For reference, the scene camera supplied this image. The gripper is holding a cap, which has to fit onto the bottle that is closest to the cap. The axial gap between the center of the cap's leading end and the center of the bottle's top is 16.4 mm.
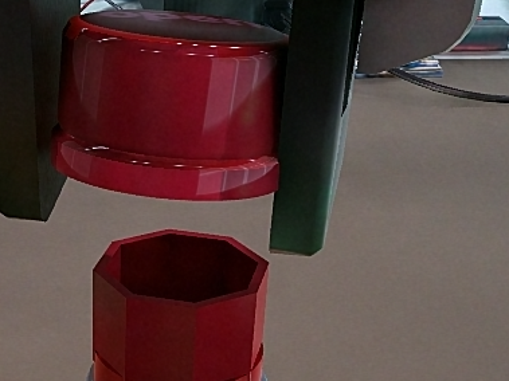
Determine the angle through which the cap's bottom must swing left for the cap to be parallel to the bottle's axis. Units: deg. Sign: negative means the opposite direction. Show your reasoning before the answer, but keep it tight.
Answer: Bottom at [167, 168]
10 mm back along its center line: [175, 87]
If it were straight, that would be at [169, 89]
The difference has a component of 5.6 px right
At about 8.31 px/mm, that's 5.6 / 8.31 = 0.7 mm
Its rear end leans asin(0.7 / 10) = 4° that way, so its bottom points left
Final answer: -4
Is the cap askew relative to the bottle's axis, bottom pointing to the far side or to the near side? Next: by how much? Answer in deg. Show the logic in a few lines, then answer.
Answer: Bottom at [167, 168]
10 mm back along its center line: [175, 87]
If it were straight, that would be at [169, 89]
The difference has a component of 3.5 px to the far side
At about 2.58 px/mm, that's 3.5 / 2.58 = 1.4 mm
Its rear end leans asin(1.4 / 10) = 8° that way, so its bottom points to the near side
Final answer: near side, 8°
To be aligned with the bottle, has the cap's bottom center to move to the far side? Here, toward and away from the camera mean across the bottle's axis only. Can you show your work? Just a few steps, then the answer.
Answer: Bottom at [167, 168], bottle at [181, 265]
Gap along the axis ≈ 16.4 mm
Pushed straight on, it lands at [162, 285]
Its miss has a component of 19.8 px to the near side
Scale that way ≈ 3.37 px/mm
Offset = 19.8 / 3.37 = 5.9 mm
Final answer: yes
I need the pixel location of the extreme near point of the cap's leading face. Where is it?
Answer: [166, 199]
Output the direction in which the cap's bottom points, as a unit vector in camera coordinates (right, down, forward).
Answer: [-0.08, 0.92, 0.39]
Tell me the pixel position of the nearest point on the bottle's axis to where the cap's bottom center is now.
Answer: [186, 151]
